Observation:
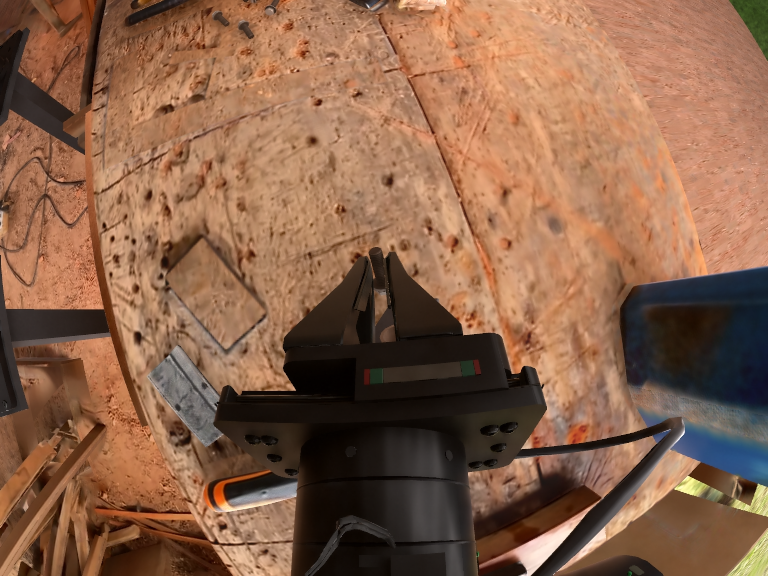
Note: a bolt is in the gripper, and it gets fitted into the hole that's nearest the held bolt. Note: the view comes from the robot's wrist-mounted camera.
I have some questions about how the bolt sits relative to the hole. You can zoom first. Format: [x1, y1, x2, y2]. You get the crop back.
[320, 200, 490, 370]
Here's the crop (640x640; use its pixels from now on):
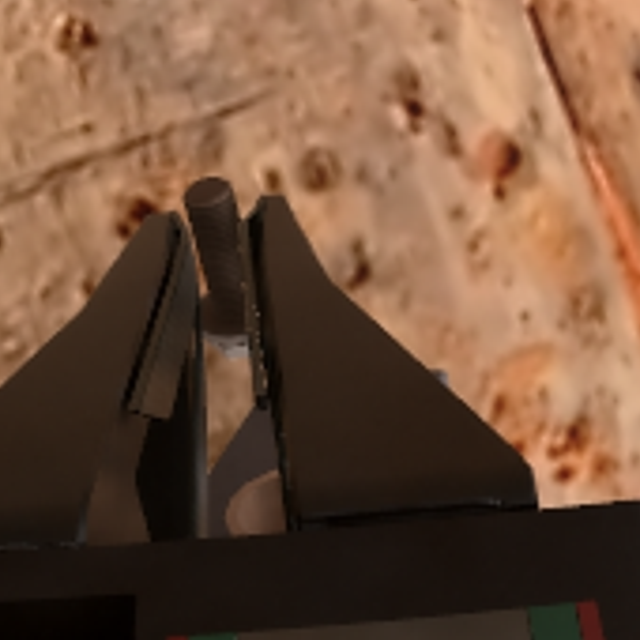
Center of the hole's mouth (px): (288, 506)
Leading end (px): (245, 339)
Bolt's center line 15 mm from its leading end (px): (224, 257)
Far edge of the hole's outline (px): (280, 475)
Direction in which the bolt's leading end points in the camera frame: [0.20, 0.76, 0.61]
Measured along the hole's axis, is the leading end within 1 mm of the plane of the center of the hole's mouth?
No
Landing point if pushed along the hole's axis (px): (287, 504)
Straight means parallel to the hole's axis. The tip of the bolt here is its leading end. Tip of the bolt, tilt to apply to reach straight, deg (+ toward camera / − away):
7.5°
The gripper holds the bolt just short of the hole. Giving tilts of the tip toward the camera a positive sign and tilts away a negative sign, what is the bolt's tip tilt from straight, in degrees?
-7.5°
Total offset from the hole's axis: 1 mm
